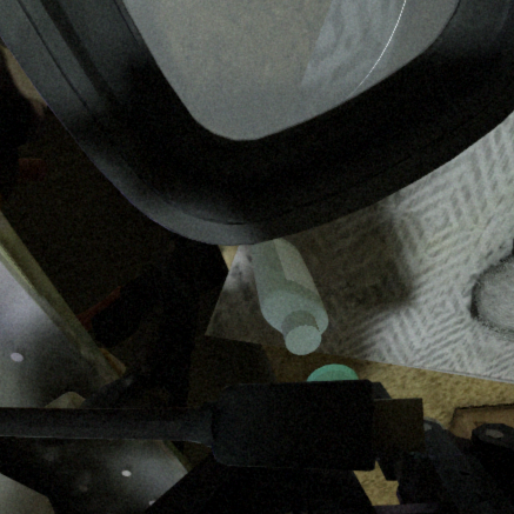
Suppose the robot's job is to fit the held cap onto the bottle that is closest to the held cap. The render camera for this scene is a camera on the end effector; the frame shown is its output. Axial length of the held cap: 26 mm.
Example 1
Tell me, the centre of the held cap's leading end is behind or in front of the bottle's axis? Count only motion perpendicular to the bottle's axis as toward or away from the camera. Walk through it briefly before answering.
Leading end at [331, 384], bottle at [303, 340]
Gap along the axis ≈ 32.3 mm
Pushed straight on, it lands at [316, 340]
Its miss has a component of 3.6 px away from the viewer
Scale that way ≈ 1.65 px/mm
Offset = 3.6 / 1.65 = 2.2 mm
So: Behind
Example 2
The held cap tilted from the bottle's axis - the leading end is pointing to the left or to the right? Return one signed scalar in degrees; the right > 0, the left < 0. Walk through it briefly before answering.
Leading end at [331, 384]
10 mm back along its center line: [335, 400]
If it were straight, that would be at [337, 400]
The difference has a component of 1.4 px to the left
At about 2.5 px/mm, that's 1.4 / 2.5 = 0.6 mm
Its tail end leans asin(0.6 / 10) = 3° that way, so its leading end points to the right
So: 3
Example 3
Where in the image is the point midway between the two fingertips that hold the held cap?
[335, 407]
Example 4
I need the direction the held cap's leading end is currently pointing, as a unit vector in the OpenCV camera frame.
[-0.05, -0.62, 0.79]
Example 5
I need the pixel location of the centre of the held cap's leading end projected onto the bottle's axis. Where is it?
[317, 384]
